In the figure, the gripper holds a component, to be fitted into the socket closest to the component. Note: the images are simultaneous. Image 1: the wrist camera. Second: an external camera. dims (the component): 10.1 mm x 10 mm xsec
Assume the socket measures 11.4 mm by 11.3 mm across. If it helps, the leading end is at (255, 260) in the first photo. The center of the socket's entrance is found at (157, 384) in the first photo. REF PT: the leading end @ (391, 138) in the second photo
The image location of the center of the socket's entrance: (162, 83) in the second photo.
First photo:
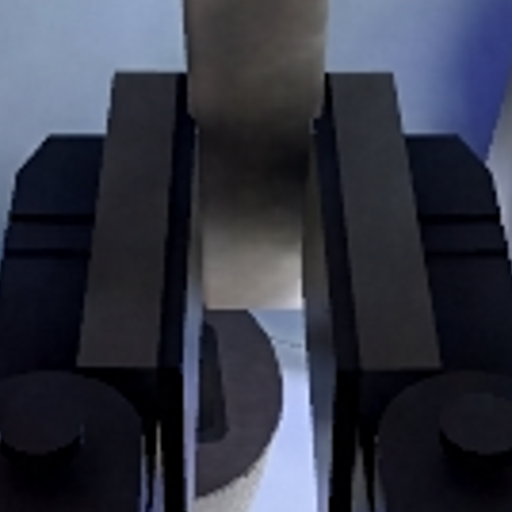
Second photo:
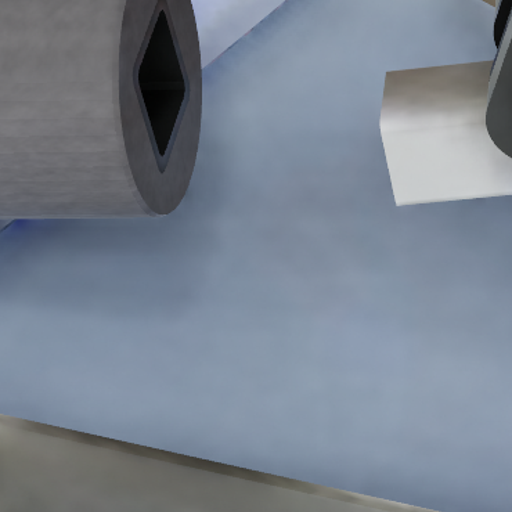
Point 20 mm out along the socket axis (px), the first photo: (170, 301)
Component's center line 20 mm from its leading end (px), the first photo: (254, 153)
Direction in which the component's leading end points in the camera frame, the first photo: [0.01, 0.43, 0.90]
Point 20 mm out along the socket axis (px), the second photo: (352, 78)
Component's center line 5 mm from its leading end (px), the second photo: (442, 133)
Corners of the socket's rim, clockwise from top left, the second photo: (162, 4), (186, 89), (161, 161), (136, 76)
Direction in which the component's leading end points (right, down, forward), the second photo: [-0.98, 0.11, 0.18]
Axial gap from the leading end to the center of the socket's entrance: 25 mm
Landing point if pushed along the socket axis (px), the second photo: (147, 142)
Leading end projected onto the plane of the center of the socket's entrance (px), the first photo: (227, 368)
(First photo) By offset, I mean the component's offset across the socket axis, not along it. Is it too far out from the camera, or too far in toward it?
Too far out from the camera, 3 mm.
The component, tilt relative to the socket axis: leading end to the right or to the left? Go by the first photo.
Right
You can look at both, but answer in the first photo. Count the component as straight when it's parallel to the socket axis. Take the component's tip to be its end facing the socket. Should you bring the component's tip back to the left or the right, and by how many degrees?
The left, 6°
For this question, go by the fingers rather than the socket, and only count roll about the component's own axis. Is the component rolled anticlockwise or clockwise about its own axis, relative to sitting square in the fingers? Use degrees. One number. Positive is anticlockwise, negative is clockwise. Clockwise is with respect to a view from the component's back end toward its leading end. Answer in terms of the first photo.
1
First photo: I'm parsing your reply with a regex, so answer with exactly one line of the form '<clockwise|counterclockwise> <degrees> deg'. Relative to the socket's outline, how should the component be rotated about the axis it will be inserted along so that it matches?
counterclockwise 6 deg
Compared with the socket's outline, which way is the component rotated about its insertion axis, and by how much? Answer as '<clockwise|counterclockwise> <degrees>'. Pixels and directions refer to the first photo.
clockwise 6
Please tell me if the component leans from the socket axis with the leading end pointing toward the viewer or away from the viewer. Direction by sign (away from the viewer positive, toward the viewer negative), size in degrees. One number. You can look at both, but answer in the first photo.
2
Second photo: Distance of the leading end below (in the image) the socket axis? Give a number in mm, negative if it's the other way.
6
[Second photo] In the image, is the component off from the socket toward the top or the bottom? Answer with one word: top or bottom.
bottom
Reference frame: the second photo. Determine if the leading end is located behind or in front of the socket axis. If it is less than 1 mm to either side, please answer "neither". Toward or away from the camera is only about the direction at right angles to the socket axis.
In front
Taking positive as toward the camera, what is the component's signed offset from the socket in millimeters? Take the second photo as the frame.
+5 mm
